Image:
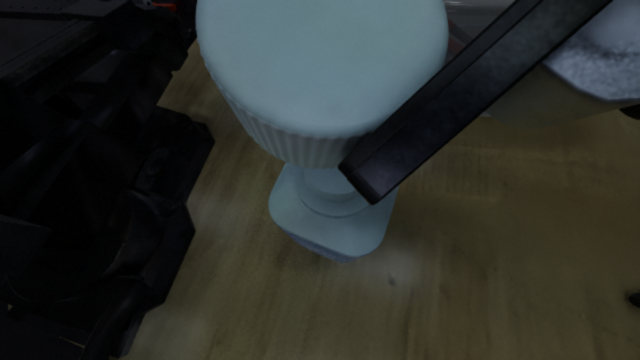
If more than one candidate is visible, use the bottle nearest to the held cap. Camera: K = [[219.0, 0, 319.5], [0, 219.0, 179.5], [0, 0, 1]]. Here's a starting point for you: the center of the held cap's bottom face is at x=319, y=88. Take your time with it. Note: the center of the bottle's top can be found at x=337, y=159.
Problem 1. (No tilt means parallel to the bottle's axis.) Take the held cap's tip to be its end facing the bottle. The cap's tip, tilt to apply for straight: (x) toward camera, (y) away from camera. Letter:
x
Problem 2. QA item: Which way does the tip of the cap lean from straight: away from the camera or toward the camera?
The tip leans 13.5° away from the camera.
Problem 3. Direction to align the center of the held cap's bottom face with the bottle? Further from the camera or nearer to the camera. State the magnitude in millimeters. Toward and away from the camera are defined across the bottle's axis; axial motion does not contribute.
nearer, 1.6 mm
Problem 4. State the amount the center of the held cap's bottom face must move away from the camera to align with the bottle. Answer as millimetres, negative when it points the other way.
-1.6
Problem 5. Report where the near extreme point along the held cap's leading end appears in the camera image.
x=316, y=169
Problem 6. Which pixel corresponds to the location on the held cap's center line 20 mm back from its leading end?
x=326, y=14
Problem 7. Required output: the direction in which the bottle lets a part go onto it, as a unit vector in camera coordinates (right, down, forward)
[0.04, 0.39, 0.92]
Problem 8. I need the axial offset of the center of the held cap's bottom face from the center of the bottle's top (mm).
33.8 mm
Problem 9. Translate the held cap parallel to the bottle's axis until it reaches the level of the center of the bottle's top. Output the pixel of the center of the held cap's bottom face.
x=323, y=155
